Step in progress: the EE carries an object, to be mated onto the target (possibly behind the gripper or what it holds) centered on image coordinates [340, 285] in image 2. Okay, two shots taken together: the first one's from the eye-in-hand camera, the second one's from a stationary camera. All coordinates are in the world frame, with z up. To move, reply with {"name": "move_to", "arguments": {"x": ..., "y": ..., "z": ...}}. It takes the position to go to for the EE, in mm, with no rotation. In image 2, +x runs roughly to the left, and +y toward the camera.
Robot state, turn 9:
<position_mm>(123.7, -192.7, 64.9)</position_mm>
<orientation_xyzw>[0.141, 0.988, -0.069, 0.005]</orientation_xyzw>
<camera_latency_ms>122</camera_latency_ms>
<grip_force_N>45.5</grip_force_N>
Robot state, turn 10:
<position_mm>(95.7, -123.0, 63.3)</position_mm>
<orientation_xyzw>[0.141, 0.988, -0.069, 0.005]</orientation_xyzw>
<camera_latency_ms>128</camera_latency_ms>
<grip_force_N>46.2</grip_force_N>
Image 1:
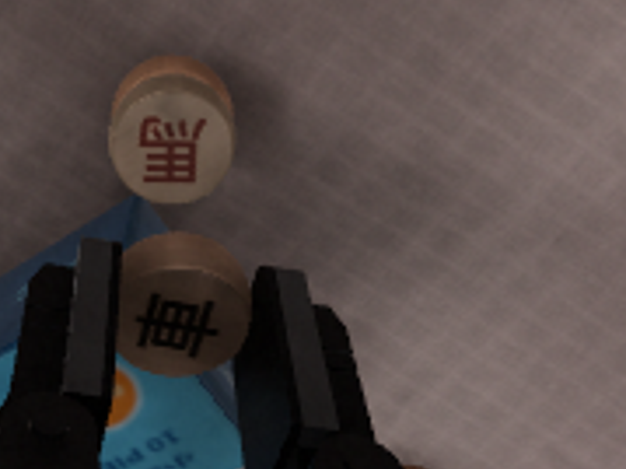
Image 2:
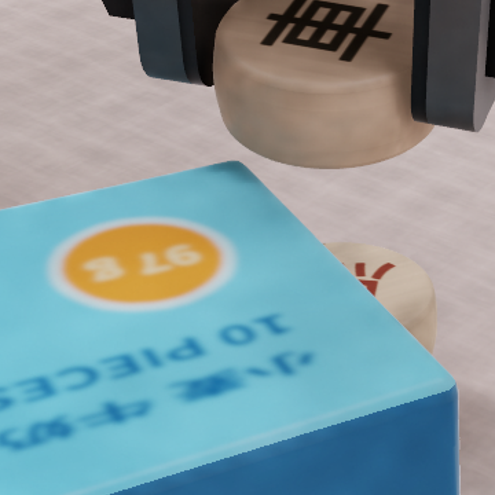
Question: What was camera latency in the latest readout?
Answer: 128 ms
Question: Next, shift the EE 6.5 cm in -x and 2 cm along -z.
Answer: {"name": "move_to", "arguments": {"x": 30.7, "y": -123.0, "z": 43.3}}
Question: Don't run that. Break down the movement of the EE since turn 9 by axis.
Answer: (-28.0, 69.7, -1.6)
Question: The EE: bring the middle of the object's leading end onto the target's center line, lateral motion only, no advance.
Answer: {"name": "move_to", "arguments": {"x": 94.9, "y": -135.9, "z": 63.3}}
